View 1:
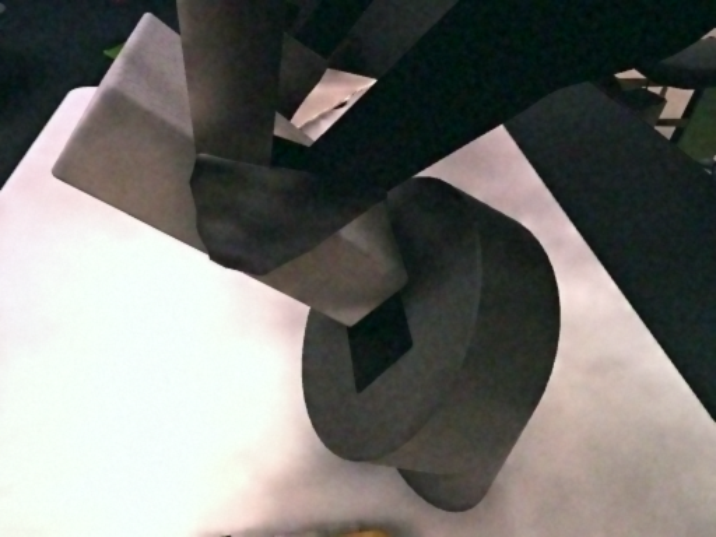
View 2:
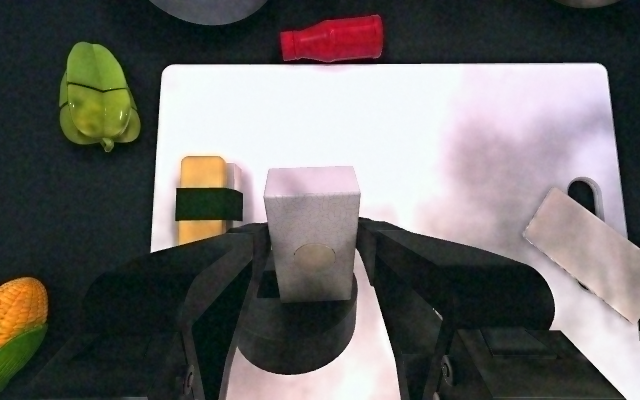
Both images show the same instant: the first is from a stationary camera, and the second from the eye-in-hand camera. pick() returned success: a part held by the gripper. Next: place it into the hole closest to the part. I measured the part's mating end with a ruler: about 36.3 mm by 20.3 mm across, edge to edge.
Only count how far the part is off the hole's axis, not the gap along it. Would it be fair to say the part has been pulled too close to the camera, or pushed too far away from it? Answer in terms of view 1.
pushed
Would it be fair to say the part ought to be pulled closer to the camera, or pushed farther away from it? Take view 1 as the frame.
pulled
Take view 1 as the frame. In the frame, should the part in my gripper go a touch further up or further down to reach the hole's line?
down
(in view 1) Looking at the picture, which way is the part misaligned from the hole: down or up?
Up
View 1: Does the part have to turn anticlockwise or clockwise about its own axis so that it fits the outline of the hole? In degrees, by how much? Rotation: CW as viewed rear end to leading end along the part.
Clockwise, 2°
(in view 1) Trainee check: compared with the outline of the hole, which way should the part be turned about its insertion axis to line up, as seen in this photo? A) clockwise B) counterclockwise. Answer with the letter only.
A
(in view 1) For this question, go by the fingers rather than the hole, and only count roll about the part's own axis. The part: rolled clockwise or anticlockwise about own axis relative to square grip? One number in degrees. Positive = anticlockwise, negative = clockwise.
2
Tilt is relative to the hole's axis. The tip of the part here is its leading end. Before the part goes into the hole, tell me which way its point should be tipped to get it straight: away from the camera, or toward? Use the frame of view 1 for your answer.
Toward
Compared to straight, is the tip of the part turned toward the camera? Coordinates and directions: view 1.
No
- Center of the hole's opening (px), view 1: (370, 308)
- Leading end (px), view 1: (367, 256)
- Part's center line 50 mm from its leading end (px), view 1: (199, 146)
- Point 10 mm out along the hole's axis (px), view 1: (338, 297)
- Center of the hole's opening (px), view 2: (293, 282)
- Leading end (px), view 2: (315, 285)
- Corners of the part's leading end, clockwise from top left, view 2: (283, 272), (346, 269), (350, 300), (280, 304)
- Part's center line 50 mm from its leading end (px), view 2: (312, 216)
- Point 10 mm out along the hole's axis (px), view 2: (292, 269)
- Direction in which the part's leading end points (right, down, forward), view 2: [0.01, 0.79, 0.61]
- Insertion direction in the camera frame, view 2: [0.01, 0.90, 0.45]
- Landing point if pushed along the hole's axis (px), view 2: (315, 289)
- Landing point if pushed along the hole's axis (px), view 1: (375, 259)
